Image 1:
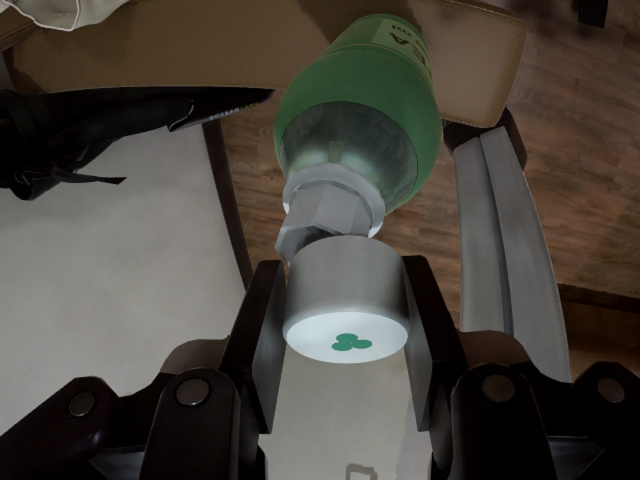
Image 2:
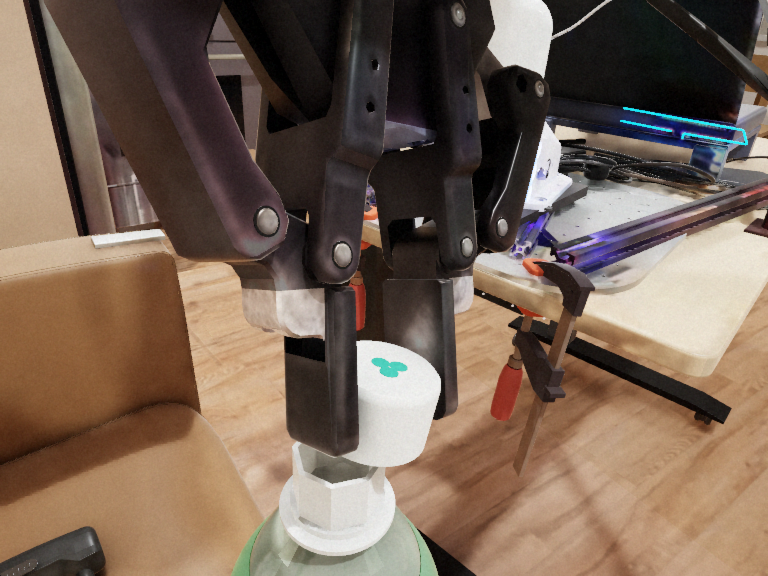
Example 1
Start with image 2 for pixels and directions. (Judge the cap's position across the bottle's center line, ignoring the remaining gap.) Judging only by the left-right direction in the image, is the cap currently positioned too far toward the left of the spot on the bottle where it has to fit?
No
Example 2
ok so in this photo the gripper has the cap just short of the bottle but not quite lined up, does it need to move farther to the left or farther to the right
farther to the left
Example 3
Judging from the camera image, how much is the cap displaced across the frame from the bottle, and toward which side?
7.9 mm toward the right
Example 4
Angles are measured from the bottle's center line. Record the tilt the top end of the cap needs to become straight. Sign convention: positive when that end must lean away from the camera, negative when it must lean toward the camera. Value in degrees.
-8°
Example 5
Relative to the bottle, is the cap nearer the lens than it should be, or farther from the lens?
Farther
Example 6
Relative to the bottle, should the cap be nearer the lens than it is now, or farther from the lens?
Nearer
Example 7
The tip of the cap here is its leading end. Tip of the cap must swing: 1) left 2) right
2
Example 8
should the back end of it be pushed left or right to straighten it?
left
